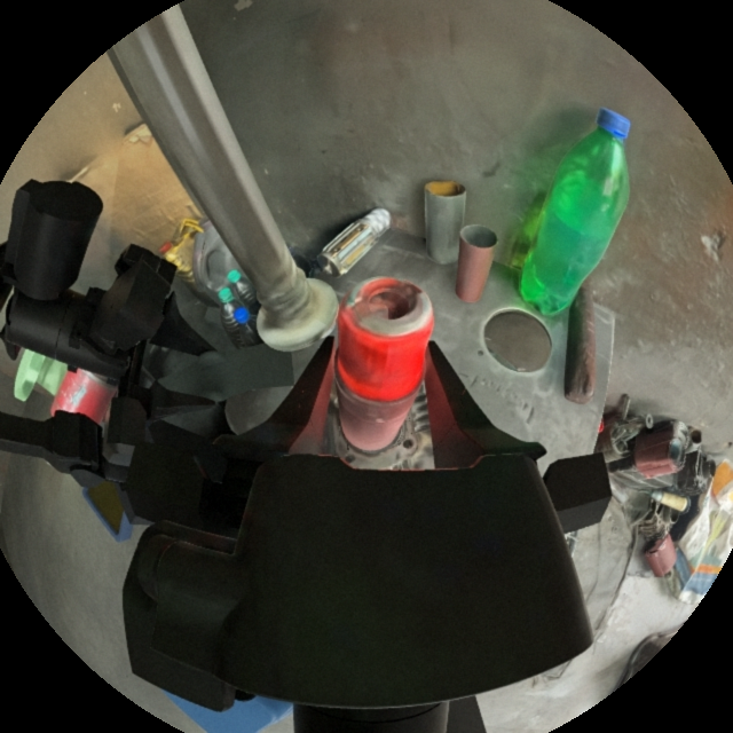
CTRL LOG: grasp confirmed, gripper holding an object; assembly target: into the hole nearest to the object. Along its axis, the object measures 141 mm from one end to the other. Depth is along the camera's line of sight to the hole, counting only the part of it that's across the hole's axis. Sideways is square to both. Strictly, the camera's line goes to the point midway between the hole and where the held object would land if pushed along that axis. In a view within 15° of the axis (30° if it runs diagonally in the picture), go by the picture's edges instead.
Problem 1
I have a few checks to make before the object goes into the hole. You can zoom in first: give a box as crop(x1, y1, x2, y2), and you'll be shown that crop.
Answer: crop(200, 270, 450, 520)
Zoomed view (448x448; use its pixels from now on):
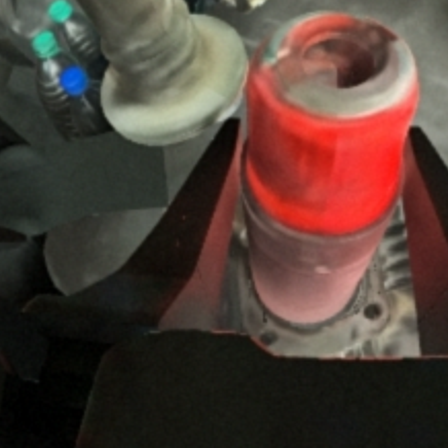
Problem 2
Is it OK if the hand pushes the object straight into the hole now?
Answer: No. Tilt the object's top 12° left, pivoting on its leading end. Then push it straight in.
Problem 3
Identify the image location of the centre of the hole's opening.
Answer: x=309, y=279
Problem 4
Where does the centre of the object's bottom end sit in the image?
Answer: x=305, y=273
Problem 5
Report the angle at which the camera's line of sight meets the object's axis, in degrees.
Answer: 19
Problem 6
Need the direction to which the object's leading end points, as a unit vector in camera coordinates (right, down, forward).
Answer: [-0.04, 0.50, 0.87]
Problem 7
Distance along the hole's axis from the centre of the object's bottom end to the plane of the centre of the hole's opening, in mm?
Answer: Unclear from this far: roughly 0 to 19 mm. A closer look would settle it.
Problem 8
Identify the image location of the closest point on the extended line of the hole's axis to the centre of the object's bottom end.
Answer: x=305, y=272
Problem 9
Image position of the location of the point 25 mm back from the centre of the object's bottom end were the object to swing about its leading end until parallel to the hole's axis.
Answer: x=296, y=258
